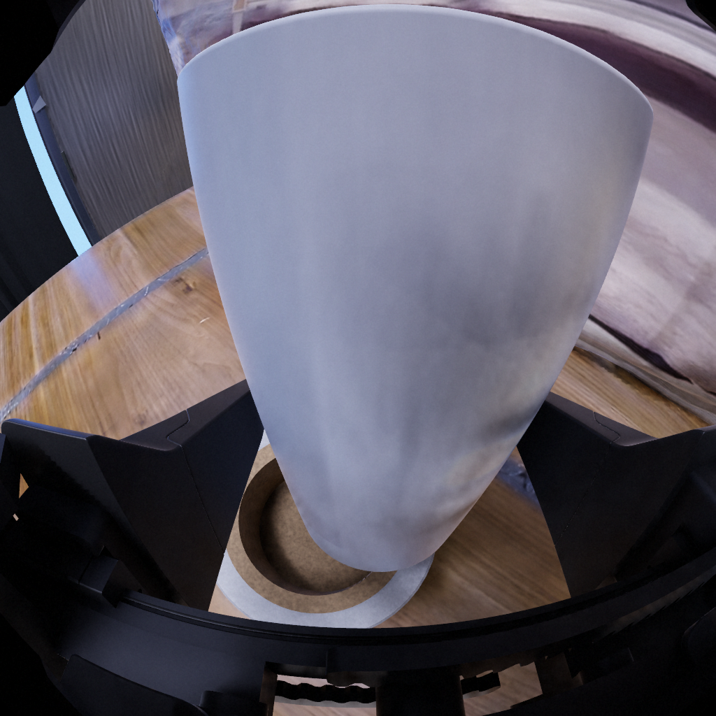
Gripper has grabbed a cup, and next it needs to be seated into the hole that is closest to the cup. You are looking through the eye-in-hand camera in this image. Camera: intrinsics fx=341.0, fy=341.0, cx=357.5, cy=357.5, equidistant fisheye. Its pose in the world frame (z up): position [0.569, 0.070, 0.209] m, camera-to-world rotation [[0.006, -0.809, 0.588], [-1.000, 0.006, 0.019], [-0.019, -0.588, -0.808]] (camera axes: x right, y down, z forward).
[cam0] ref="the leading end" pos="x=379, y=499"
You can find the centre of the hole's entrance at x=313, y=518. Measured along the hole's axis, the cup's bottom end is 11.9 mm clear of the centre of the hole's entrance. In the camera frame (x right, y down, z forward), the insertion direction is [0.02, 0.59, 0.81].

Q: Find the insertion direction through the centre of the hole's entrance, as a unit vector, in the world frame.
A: [0.00, 0.00, -1.00]
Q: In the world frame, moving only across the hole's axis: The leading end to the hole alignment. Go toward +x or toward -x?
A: -x
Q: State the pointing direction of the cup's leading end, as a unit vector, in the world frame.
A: [-0.28, 0.03, -0.96]
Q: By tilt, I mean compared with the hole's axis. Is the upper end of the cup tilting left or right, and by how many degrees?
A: Right, 1.9 degrees
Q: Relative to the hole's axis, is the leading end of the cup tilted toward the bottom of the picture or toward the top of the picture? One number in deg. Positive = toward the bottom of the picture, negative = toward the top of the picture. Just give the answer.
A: +16.3
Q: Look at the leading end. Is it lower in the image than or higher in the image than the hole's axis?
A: higher
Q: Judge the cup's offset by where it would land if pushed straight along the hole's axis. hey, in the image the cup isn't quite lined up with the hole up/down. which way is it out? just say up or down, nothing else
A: up
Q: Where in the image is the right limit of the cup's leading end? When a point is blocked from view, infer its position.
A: x=454, y=496
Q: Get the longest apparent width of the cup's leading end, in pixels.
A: 155 px
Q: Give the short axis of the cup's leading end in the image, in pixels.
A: 133 px
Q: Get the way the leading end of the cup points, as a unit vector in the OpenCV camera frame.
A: [-0.01, 0.79, 0.61]
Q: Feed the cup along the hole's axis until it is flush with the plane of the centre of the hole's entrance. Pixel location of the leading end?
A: x=378, y=504
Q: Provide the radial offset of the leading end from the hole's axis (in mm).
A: 32 mm
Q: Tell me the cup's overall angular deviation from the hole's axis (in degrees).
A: 16.4 deg
